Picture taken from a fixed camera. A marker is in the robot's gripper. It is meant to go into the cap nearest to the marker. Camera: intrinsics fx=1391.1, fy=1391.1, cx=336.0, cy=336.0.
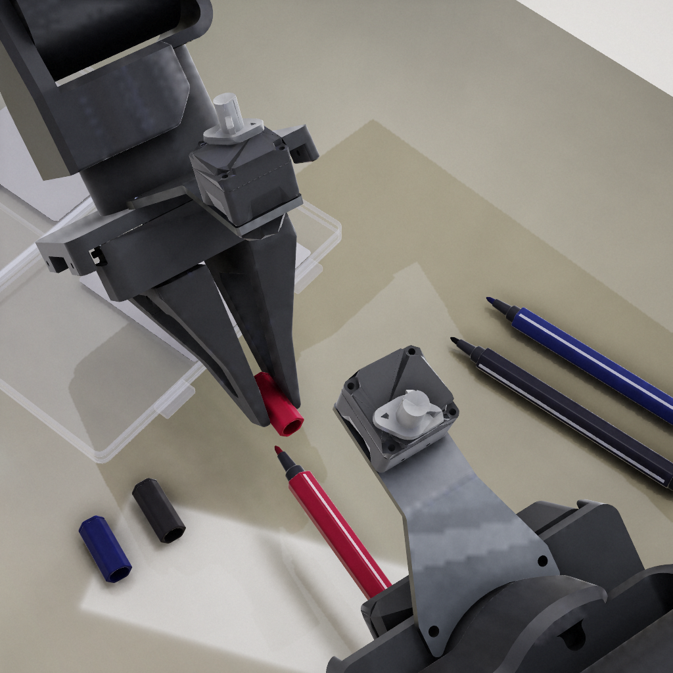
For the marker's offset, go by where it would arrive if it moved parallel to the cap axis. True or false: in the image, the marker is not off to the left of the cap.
False
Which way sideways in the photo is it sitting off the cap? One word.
left
